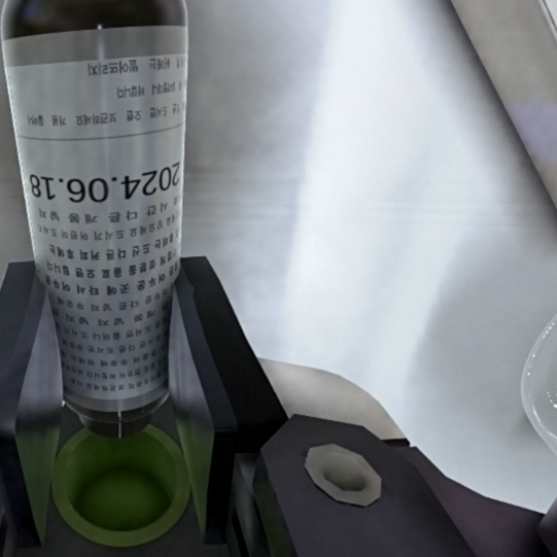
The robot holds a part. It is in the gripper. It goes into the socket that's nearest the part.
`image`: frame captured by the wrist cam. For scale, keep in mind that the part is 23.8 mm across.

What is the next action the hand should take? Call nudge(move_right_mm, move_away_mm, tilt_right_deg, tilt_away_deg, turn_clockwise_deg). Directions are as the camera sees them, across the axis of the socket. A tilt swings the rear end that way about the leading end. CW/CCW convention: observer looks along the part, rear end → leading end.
nudge(0.0, -3.3, 0, 0, 0)
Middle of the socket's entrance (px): [120, 472]
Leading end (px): [116, 406]
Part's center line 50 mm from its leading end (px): [101, 163]
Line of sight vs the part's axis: 44°
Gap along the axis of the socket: 1.71 cm
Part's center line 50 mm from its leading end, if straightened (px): [102, 163]
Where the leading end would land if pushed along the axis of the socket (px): [119, 459]
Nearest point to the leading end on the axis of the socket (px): [117, 418]
